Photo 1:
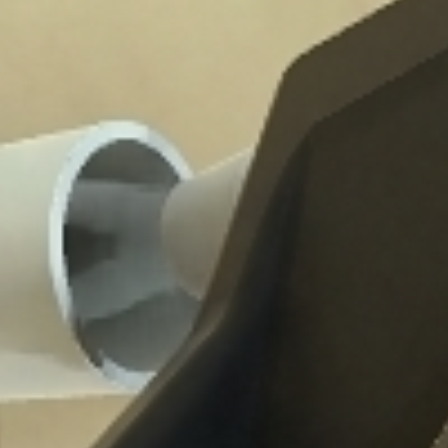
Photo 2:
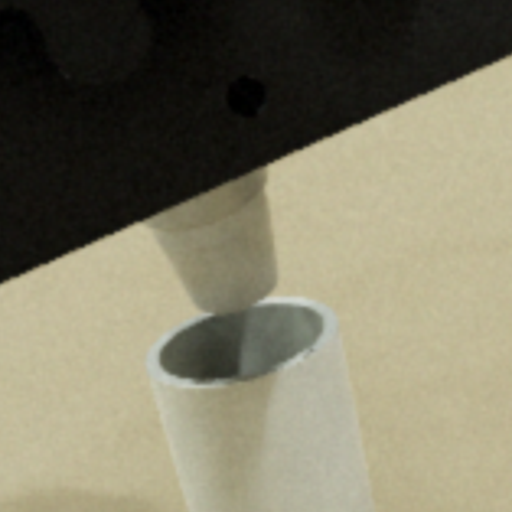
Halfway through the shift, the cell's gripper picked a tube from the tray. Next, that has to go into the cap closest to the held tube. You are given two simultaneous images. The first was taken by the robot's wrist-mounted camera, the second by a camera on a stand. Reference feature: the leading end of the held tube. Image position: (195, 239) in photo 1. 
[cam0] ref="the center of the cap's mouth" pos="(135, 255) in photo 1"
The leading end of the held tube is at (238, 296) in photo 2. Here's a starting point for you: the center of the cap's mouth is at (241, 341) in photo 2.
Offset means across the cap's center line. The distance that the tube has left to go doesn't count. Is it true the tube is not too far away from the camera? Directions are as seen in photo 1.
No
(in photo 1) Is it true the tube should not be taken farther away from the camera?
Yes
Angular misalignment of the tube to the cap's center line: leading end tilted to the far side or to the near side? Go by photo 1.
far side
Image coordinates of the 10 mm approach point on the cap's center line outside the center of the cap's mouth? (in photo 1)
(282, 236)
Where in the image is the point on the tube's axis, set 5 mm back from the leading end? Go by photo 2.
(219, 240)
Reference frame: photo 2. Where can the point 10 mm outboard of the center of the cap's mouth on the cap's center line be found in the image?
(213, 222)
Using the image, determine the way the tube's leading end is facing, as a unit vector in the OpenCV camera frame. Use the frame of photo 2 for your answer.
[0.28, 0.89, 0.37]
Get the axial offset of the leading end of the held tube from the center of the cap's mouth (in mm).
3 mm
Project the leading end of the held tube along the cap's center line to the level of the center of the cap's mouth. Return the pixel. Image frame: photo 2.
(247, 332)
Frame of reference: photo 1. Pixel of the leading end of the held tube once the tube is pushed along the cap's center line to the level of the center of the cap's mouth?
(151, 245)
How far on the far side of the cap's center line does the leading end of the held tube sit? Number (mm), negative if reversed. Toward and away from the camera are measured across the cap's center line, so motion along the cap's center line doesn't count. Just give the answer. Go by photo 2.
1
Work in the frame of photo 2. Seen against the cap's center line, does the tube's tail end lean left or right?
left
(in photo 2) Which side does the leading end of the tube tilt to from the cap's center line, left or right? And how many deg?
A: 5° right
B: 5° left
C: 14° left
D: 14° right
A
